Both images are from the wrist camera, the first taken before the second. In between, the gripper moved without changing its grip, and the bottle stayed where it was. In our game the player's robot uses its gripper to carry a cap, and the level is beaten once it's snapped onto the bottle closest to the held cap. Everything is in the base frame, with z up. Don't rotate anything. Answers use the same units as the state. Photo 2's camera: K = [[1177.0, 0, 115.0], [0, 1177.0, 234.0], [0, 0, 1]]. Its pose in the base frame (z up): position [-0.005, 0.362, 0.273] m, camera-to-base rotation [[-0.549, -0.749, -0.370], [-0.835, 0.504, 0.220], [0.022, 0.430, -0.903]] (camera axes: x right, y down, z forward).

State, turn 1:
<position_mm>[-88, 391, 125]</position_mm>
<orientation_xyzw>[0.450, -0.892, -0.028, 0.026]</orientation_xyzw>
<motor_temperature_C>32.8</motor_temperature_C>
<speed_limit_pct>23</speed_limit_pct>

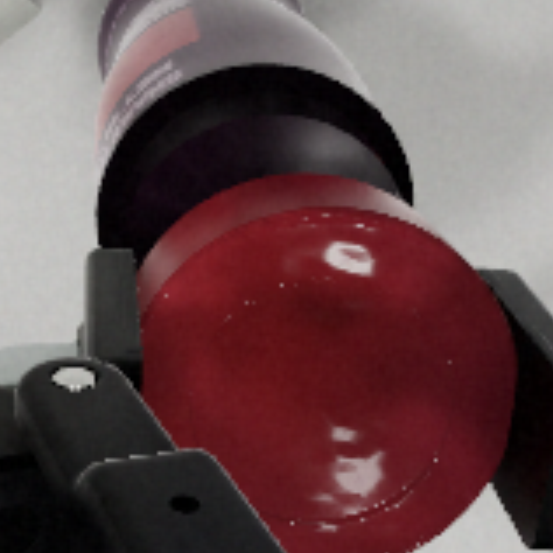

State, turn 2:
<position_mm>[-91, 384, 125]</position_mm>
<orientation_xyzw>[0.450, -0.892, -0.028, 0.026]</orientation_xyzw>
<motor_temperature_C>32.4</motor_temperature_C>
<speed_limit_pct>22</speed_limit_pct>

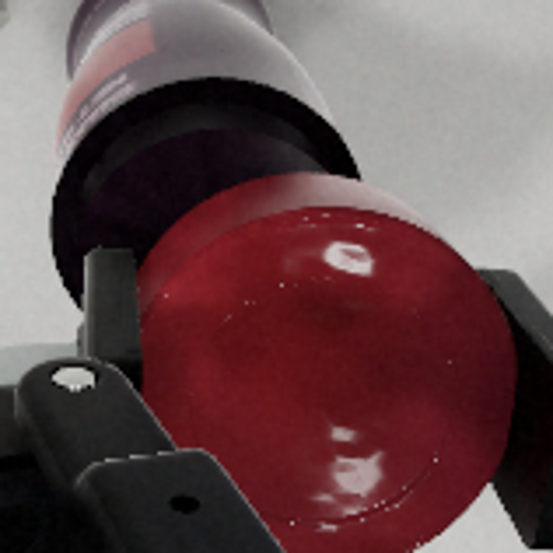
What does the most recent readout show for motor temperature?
32.4 C
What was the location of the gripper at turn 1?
[-88, 391, 125]
